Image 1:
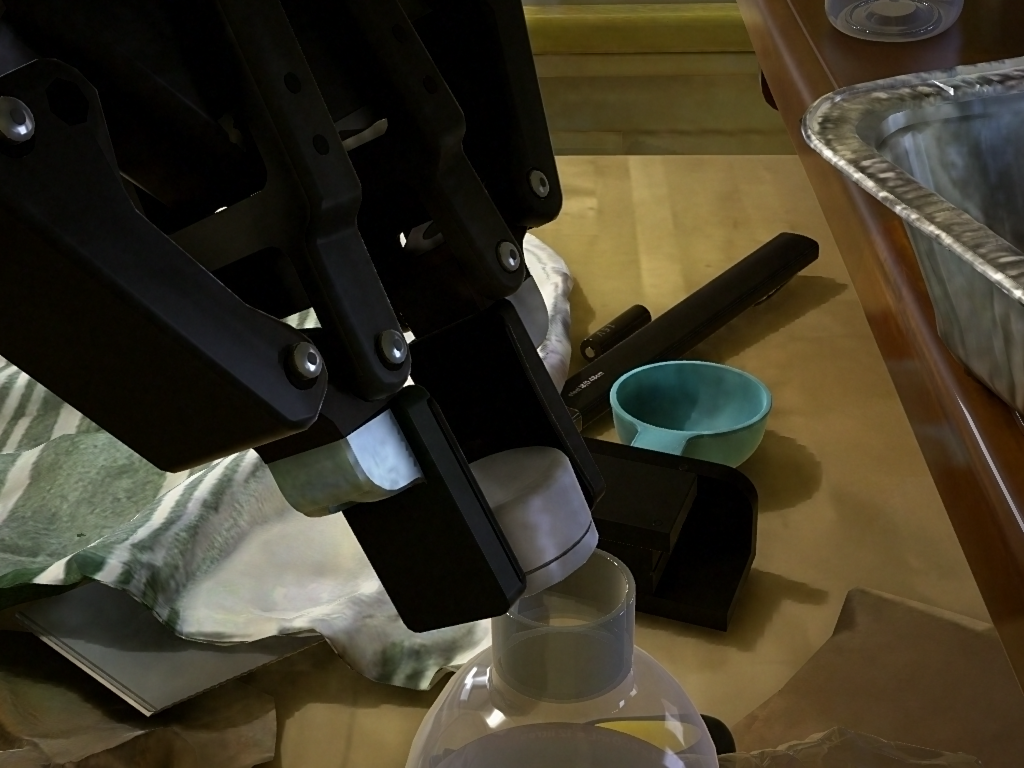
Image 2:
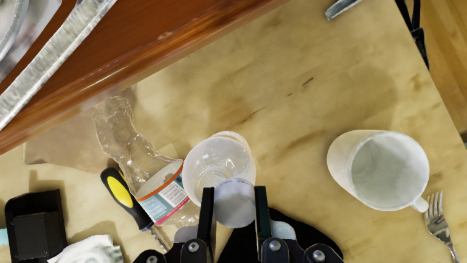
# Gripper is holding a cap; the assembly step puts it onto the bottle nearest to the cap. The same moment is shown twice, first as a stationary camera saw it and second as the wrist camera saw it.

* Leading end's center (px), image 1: (523,562)
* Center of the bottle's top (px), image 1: (563,584)
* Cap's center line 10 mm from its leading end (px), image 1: (502,509)
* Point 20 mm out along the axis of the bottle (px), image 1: (563,488)
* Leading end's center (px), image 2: (235,194)
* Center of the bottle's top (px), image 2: (212,189)
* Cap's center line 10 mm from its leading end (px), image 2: (235,205)
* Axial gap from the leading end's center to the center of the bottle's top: 15 mm
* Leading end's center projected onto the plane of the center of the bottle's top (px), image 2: (235,188)
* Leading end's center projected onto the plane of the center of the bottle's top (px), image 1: (524,634)

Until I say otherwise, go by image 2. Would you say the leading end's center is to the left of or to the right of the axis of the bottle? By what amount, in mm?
15 mm right

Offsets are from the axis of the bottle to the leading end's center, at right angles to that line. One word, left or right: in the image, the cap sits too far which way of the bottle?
right

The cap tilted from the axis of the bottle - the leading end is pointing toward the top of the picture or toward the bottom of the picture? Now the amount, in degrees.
22° up

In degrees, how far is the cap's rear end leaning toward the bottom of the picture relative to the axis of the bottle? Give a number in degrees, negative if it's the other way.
+22

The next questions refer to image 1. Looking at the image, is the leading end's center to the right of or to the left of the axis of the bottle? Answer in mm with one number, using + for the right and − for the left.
-7
